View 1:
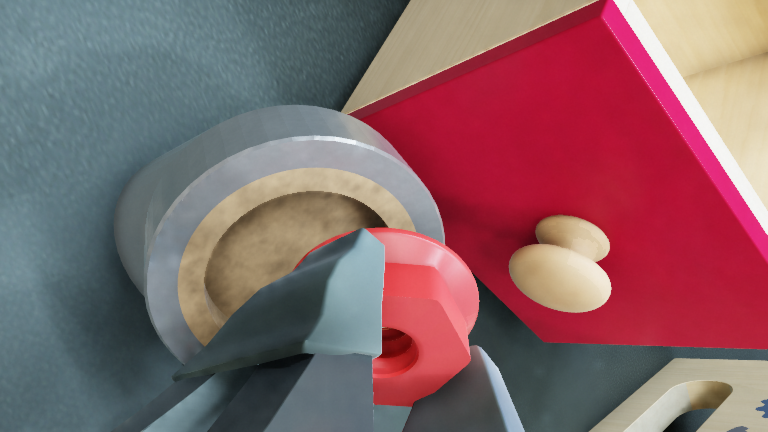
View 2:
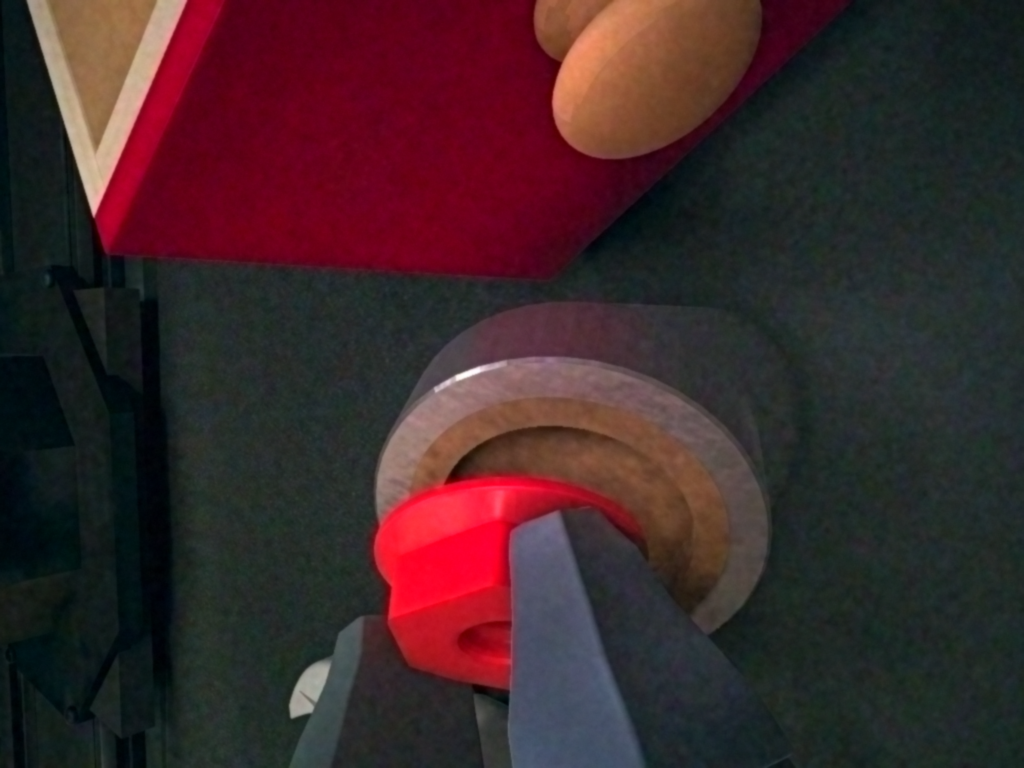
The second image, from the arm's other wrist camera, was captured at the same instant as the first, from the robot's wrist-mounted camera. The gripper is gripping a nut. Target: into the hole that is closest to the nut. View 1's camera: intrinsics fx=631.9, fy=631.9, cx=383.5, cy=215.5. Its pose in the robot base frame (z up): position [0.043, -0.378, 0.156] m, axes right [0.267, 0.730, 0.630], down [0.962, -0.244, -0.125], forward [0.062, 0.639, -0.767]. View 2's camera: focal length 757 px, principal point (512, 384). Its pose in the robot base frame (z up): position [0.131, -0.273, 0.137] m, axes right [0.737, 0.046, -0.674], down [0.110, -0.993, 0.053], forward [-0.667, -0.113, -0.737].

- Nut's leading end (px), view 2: (511, 552)
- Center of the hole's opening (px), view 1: (305, 279)
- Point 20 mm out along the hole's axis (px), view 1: (327, 340)
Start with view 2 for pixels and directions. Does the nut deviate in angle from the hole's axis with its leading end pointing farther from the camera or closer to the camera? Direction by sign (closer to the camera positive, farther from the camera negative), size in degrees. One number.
15
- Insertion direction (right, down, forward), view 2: [0.19, -0.52, 0.84]
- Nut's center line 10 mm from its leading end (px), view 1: (381, 342)
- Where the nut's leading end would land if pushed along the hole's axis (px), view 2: (532, 475)
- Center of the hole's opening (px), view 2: (563, 532)
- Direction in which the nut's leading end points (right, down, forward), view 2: [0.02, -0.74, 0.67]
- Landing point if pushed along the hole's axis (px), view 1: (357, 256)
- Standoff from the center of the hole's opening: 16.7 mm
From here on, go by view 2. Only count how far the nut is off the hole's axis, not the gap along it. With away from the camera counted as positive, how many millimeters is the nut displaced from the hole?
-9.8 mm
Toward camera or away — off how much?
9.8 mm toward the camera.
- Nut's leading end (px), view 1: (381, 302)
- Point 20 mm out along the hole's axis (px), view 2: (544, 632)
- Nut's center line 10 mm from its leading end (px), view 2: (510, 624)
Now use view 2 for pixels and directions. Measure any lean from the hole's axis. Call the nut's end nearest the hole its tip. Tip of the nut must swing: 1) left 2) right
2
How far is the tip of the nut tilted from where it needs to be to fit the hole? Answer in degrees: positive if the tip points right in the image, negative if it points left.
-12°
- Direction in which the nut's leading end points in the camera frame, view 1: [0.01, -0.59, 0.81]
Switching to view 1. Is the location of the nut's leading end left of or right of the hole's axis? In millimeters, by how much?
11.8 mm right
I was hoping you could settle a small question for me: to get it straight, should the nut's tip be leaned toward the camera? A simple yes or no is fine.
No
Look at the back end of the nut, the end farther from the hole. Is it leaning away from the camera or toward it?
Away
